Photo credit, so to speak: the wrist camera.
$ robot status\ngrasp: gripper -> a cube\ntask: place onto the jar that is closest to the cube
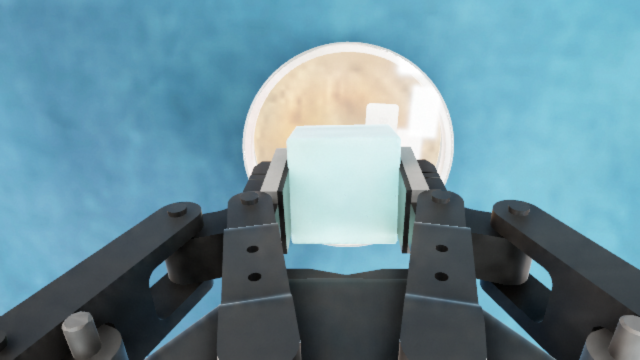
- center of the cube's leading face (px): [343, 170]
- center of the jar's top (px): [346, 153]
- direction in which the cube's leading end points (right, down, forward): [0.04, -0.26, 0.97]
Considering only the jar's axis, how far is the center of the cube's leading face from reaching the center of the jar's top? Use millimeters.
Hard to tell when looking along the axis: roughly 1 to 19 mm. A look from the side would help.
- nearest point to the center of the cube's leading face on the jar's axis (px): [347, 161]
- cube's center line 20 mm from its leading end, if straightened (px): [343, 187]
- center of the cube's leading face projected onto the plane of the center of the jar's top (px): [343, 162]
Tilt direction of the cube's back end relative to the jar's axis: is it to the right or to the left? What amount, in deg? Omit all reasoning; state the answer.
0°
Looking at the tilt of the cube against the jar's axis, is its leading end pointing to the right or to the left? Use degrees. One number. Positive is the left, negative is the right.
0
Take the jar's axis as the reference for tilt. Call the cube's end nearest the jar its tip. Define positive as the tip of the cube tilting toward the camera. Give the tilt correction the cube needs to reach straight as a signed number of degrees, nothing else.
4
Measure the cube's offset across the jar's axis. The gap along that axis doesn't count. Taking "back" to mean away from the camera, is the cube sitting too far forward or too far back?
too far back
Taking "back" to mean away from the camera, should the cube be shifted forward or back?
forward
